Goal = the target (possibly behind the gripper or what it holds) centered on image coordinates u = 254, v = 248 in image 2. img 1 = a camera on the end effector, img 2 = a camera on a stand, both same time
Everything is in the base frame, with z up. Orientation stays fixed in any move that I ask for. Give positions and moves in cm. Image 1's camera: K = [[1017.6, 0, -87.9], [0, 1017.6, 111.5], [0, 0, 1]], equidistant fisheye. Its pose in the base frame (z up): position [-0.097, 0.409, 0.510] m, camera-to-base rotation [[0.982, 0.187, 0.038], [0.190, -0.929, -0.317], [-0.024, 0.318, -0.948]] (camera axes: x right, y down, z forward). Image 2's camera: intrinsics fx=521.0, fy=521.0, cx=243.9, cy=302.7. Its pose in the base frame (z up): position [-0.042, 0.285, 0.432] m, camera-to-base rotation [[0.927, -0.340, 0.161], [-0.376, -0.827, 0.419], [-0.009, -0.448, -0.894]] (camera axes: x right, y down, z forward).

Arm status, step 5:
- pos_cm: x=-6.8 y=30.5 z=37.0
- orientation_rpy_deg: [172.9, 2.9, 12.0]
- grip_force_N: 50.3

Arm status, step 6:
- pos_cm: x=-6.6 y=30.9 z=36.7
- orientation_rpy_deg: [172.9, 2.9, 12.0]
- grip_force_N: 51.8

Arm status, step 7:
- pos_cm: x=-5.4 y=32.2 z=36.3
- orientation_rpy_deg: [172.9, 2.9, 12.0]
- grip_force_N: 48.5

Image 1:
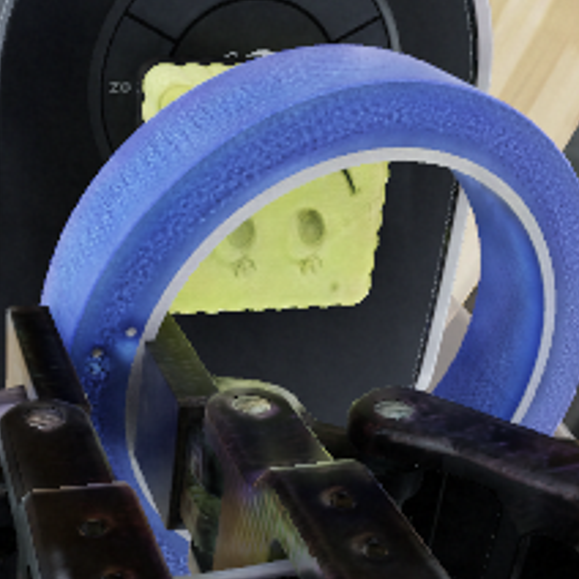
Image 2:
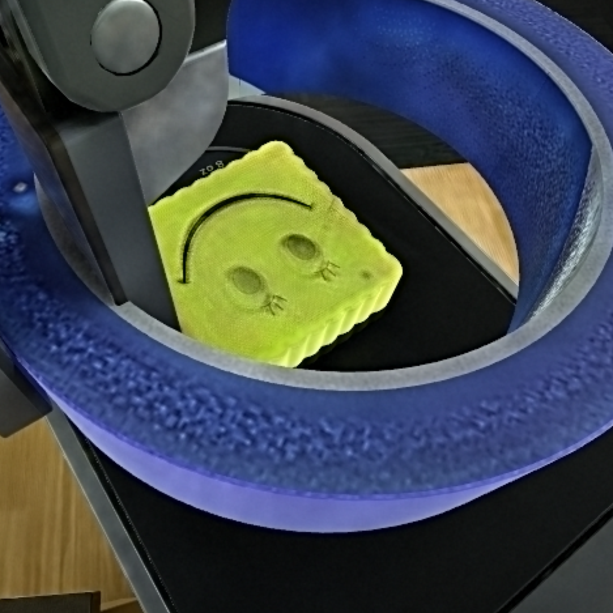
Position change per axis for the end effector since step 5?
x=1.4 y=1.7 z=-0.7
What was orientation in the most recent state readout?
[172.9, 2.9, 12.0]
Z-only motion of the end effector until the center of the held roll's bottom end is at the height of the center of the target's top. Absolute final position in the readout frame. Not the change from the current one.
x=-5.4 y=32.2 z=34.1
